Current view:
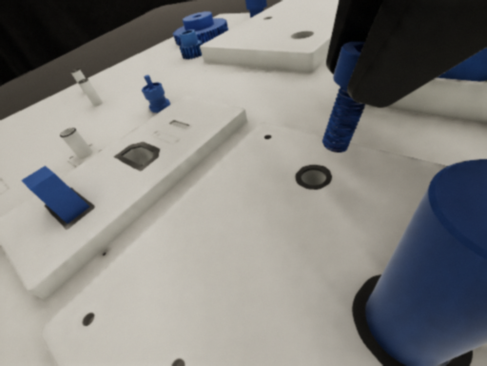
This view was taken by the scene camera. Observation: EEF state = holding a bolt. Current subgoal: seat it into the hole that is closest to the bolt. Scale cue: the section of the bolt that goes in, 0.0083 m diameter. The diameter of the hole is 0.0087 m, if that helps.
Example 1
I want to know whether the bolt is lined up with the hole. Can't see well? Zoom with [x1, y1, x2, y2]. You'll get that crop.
[260, 100, 380, 220]
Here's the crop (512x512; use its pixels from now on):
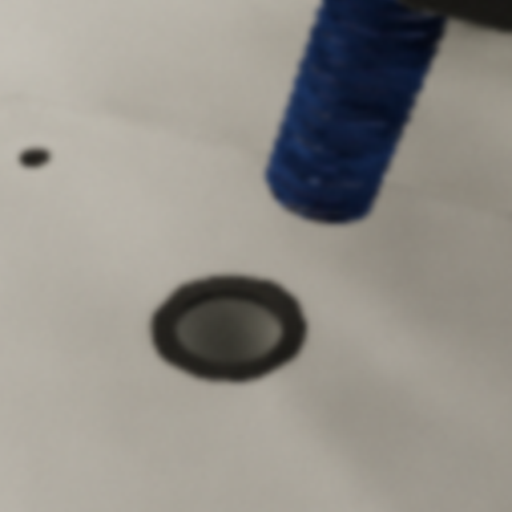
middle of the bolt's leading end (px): (317,191)
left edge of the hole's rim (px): (175,323)
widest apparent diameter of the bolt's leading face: 114 px
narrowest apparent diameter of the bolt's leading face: 62 px
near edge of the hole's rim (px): (224,363)
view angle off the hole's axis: 45.2°
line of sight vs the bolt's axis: 56.7°
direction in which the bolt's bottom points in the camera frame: [-0.04, 0.70, 0.71]
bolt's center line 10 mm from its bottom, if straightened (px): (328,76)
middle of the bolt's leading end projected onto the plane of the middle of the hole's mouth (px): (305,311)

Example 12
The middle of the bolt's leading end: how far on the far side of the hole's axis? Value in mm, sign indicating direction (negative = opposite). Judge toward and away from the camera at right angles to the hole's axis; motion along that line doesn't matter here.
2

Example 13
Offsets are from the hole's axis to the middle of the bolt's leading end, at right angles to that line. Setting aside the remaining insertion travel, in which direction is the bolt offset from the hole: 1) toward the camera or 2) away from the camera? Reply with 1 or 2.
2

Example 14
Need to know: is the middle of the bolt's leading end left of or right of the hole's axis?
right

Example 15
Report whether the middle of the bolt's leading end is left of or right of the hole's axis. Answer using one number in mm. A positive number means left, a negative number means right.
-6
